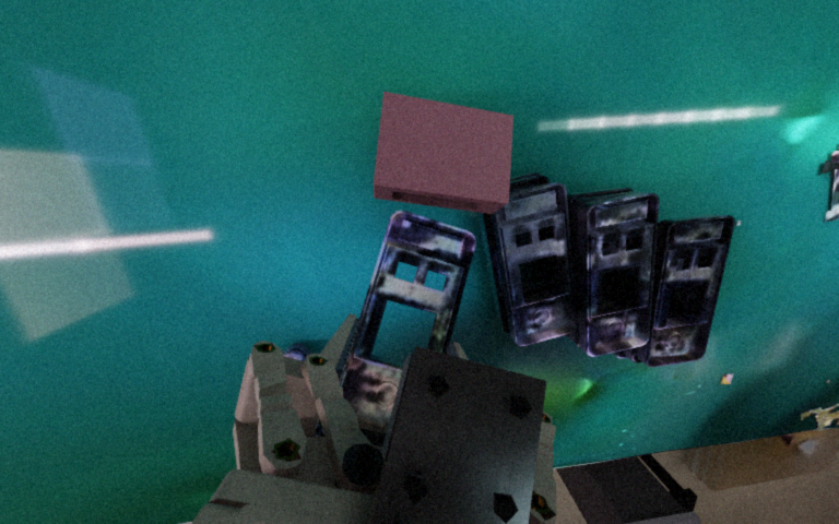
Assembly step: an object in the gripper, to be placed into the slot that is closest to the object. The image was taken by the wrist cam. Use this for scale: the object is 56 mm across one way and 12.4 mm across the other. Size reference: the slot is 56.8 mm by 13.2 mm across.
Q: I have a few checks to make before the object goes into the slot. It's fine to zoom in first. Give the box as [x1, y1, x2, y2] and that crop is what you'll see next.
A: [250, 110, 620, 480]
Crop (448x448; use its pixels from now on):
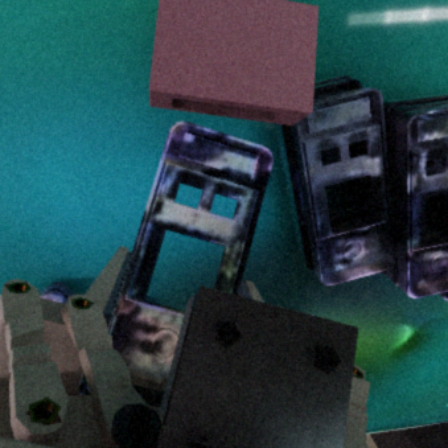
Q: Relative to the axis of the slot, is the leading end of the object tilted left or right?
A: Right
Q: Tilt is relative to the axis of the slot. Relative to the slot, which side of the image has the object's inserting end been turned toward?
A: Right
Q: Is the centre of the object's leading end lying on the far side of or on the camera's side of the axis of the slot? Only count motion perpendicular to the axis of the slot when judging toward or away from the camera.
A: Far side
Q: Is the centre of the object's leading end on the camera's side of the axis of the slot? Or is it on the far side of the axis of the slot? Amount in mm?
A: Far side, 9.0 mm
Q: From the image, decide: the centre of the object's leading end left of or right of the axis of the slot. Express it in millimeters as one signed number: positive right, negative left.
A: -1.0
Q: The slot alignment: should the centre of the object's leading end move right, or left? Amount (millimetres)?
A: Right, 1.0 mm
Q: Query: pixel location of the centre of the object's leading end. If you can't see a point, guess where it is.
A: (223, 136)
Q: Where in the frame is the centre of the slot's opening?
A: (227, 110)
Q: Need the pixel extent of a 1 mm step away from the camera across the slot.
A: 0.7
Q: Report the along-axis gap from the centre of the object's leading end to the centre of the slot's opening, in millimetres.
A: 11.4 mm
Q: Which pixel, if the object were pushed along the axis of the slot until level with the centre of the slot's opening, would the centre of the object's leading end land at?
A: (225, 115)
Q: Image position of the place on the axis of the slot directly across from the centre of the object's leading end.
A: (225, 131)
